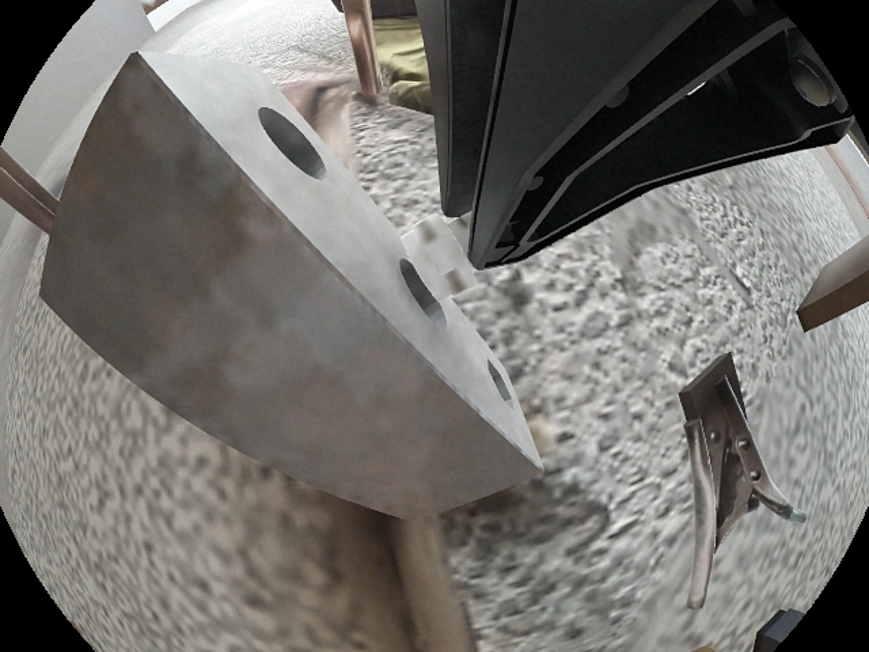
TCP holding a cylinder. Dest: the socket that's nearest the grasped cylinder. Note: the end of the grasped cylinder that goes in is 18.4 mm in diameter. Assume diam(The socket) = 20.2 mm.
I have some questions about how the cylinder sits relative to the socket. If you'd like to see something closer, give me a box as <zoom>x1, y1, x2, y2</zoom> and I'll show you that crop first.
<zoom>260, 140, 470, 350</zoom>
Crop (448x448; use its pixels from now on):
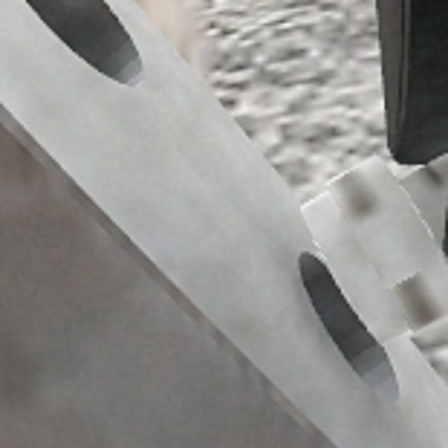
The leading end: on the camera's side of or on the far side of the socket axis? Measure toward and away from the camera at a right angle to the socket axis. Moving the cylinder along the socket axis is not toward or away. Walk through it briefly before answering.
Leading end at (337, 278), socket at (351, 326)
Gap along the axis ≈ 2.8 mm
Pushed straight in, it lands at (316, 292)
Its miss has a component of 11.2 px towards the camera
Scale that way ≈ 2.14 px/mm
Offset = 11.2 / 2.14 = 5.2 mm
Answer: Camera's side
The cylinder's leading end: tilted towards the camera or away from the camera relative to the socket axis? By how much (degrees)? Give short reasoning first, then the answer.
If it were straight, the cylinder would be seen about 78° from end-on
It's seen about 86° from end-on
Its rear end leans 86 - 78 = 8° away from the camera, so its leading end points towards the camera
Answer: Towards, 8°
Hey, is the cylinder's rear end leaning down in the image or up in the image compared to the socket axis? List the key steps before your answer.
Leading end at (337, 278)
10 mm back along its center line: (420, 230)
If it were straight, that would be at (418, 227)
The difference has a component of 4.0 px down in the image
At about 9.6 px/mm, that's 4.0 / 9.6 = 0.4 mm
Its rear end leans asin(0.4 / 10) = 2° that way, so its leading end points up in the image
Answer: Down
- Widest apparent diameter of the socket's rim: 179 px
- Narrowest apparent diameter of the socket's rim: 41 px
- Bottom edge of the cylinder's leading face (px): (378, 347)
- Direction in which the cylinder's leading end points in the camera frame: [-0.86, 0.49, 0.11]
